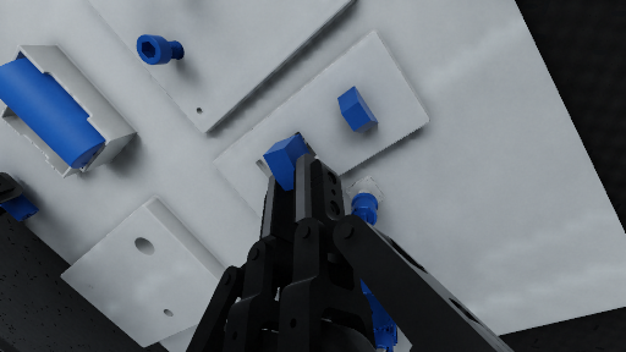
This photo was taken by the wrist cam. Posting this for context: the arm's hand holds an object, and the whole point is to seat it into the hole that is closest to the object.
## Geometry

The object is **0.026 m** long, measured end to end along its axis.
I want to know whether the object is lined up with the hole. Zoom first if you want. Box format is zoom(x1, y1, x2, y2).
zoom(250, 90, 380, 220)
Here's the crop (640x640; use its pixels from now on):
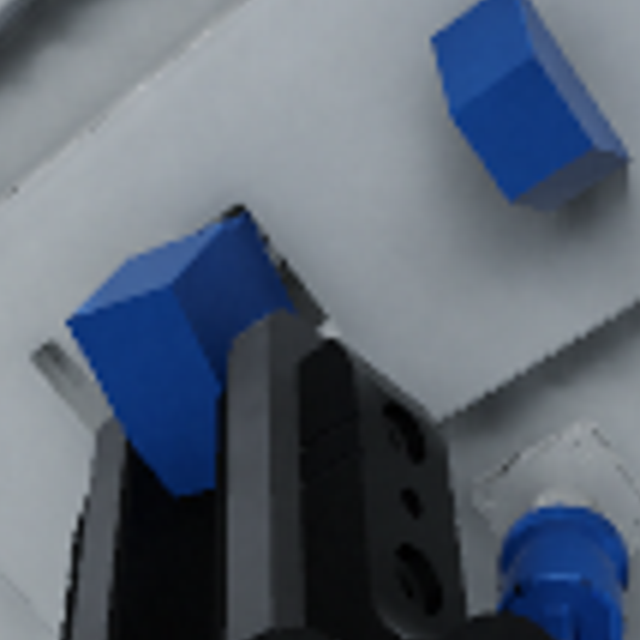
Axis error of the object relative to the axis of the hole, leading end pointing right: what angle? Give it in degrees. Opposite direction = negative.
4.1
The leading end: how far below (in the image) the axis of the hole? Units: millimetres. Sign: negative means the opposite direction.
-0.3
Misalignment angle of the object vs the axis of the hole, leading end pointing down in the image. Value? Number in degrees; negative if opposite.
-5.2
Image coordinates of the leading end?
(249, 289)
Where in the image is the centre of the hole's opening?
(256, 289)
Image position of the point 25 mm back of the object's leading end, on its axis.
(168, 394)
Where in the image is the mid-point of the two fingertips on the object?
(252, 459)
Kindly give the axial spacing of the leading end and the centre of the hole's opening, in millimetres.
0.9 mm
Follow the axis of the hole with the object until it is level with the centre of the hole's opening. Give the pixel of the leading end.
(251, 286)
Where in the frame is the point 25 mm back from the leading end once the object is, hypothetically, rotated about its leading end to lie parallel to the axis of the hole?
(184, 374)
